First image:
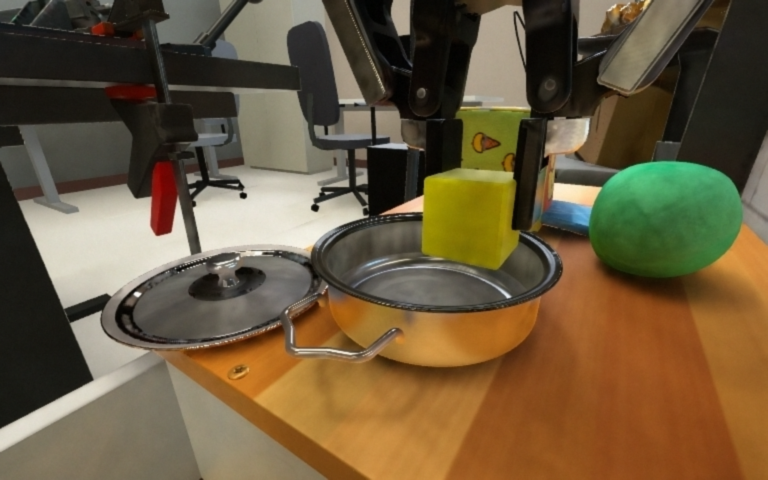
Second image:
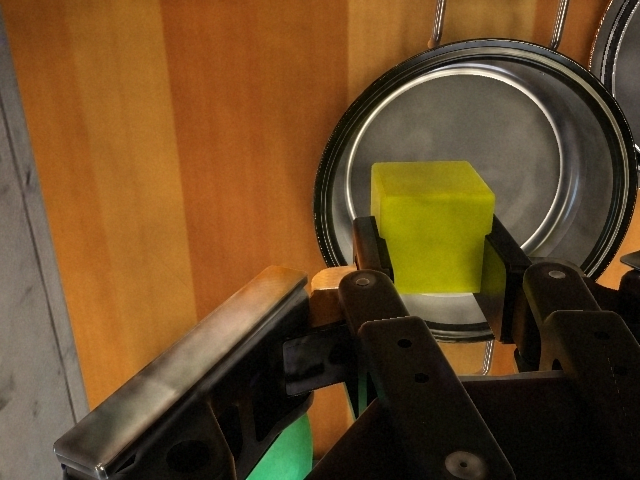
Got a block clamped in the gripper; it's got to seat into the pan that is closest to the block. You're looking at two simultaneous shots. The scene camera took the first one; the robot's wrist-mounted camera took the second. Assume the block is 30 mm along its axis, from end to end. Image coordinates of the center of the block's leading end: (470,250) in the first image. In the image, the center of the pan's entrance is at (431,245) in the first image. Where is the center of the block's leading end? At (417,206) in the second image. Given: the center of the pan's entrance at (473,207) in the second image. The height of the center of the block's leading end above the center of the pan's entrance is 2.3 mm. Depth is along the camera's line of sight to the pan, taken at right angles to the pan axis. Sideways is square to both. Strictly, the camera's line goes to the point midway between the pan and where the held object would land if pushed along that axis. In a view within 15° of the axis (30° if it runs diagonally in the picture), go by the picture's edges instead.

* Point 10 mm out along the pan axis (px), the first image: (431,223)
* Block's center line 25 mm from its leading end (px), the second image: (432,240)
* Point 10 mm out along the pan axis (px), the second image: (481,219)
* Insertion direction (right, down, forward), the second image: [0.01, -0.40, 0.92]
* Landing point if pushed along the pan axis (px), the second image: (416,203)
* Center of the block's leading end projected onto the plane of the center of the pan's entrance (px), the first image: (470,255)
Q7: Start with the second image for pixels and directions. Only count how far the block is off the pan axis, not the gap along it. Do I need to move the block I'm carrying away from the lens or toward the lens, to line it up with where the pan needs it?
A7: I need to move it away from the lens.
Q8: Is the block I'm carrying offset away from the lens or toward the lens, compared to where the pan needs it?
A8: It's offset toward the lens.
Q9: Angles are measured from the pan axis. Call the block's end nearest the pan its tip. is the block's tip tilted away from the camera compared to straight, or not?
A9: no
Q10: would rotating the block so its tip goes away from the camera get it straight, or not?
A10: yes
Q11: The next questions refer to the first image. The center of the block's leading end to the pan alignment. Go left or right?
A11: Left
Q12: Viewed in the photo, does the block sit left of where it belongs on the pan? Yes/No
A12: No
